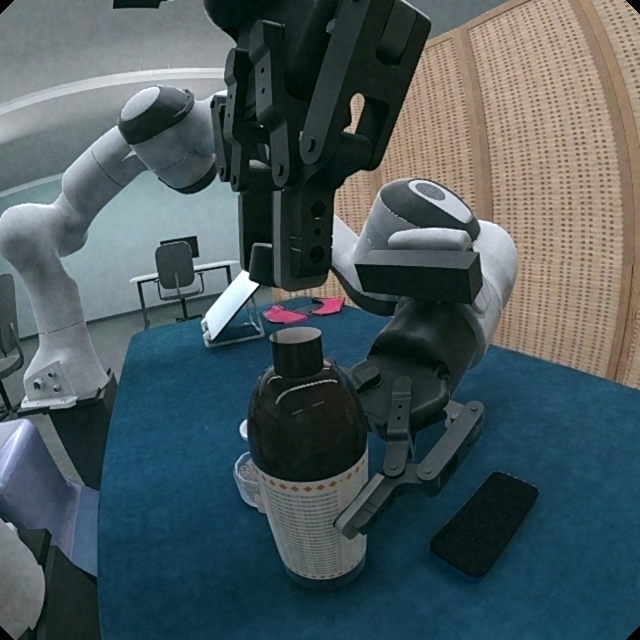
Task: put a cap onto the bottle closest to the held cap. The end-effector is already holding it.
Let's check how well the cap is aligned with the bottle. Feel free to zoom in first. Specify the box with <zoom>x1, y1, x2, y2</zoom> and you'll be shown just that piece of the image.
<zoom>210, 250, 340, 380</zoom>
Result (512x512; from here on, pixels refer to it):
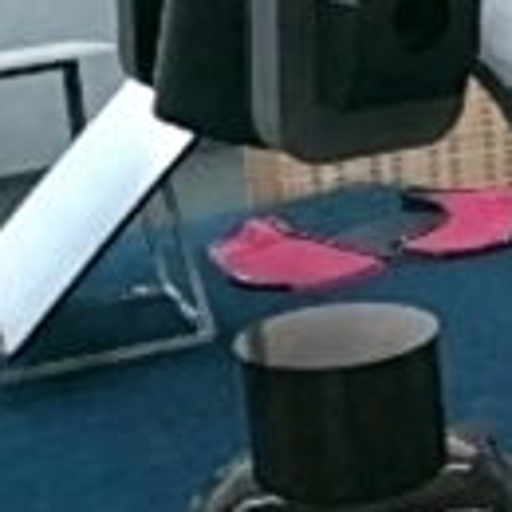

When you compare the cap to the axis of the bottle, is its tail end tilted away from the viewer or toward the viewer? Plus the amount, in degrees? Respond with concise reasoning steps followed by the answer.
If it were straight, the cap would be seen about 82° from end-on
It's seen about 80° from end-on
Its tail end leans 82 - 80 = 2° toward the viewer, so its bottom points away from the viewer
So: Toward, 2 degrees

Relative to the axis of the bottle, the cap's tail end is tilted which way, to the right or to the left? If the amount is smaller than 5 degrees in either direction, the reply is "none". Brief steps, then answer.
Bottom at [273, 128]
10 mm back along its center line: [287, 40]
If it were straight, that would be at [264, 39]
The difference has a component of 22.8 px to the right
At about 9.02 px/mm, that's 22.8 / 9.02 = 2.5 mm
Its tail end leans asin(2.5 / 10) = 14° that way, so its bottom points to the left
So: Right

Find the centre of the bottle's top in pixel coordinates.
[335, 332]

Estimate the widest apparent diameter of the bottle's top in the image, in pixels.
205 px

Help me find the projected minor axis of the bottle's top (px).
63 px

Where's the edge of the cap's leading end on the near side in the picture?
[273, 152]

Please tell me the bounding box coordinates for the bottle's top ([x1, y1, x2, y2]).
[234, 301, 437, 368]

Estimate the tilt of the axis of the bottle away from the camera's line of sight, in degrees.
72 degrees

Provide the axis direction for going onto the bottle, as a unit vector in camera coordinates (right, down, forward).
[0.09, 0.96, 0.27]

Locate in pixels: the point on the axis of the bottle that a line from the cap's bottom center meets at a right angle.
[312, 123]

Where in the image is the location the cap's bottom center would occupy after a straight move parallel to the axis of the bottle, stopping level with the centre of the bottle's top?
[299, 337]

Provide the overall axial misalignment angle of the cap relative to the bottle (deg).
15 degrees
